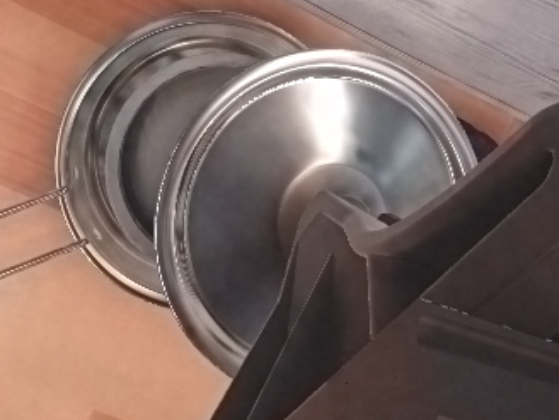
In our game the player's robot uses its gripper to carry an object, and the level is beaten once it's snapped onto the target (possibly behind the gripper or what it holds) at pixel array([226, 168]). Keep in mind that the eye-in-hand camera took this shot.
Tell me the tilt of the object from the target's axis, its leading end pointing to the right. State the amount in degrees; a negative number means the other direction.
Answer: -3.8

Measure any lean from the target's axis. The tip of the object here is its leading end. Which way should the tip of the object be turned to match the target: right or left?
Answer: Right

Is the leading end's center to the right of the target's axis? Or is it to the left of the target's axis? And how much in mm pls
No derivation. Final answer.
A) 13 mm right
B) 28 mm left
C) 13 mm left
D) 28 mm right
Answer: D

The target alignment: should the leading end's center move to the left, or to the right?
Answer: left

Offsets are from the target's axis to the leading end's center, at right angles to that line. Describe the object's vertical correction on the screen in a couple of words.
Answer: Move it up

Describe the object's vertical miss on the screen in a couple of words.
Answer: Too far down

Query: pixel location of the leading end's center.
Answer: [328, 219]

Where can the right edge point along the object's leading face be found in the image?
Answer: [461, 212]

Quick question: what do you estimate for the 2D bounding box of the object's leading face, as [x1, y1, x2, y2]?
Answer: [177, 70, 461, 371]

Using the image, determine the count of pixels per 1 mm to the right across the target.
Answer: 3.5

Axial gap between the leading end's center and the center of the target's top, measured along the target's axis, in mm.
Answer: Hard to tell when looking along the axis: about 0 to 17 mm. A side view would settle it.

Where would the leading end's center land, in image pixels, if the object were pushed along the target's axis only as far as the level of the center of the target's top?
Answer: [321, 213]
